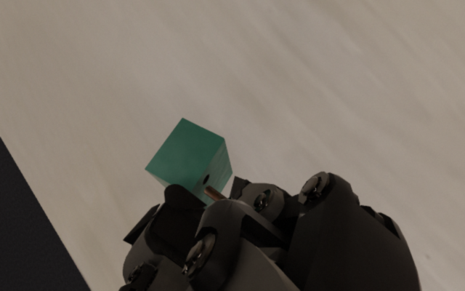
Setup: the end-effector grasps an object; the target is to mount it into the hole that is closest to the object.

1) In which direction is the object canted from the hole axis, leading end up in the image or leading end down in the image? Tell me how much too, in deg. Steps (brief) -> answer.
Leading end at (206, 188)
10 mm back along its center line: (221, 200)
If it were straight, that would be at (222, 198)
The difference has a component of 2.3 px down in the image
At about 2.04 px/mm, that's 2.3 / 2.04 = 1.1 mm
Its back end leans asin(1.1 / 10) = 6° that way, so its leading end points up in the image
Final answer: up, 6°
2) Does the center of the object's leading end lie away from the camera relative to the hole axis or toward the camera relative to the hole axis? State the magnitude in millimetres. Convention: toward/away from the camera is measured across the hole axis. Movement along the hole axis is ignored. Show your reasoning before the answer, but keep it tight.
Leading end at (206, 188), hole at (206, 179)
Gap along the axis ≈ 2.7 mm
Pushed straight in, it lands at (201, 186)
Its miss has a component of 0.5 px toward the camera
Scale that way ≈ 0.59 px/mm
Offset = 0.5 / 0.59 = 0.8 mm
Final answer: toward, 0.8 mm
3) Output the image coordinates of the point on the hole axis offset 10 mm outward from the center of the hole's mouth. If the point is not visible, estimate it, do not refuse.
(222, 188)
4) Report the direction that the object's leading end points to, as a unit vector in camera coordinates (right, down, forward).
[-0.81, -0.53, 0.25]
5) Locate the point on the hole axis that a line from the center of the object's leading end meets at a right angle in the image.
(210, 181)
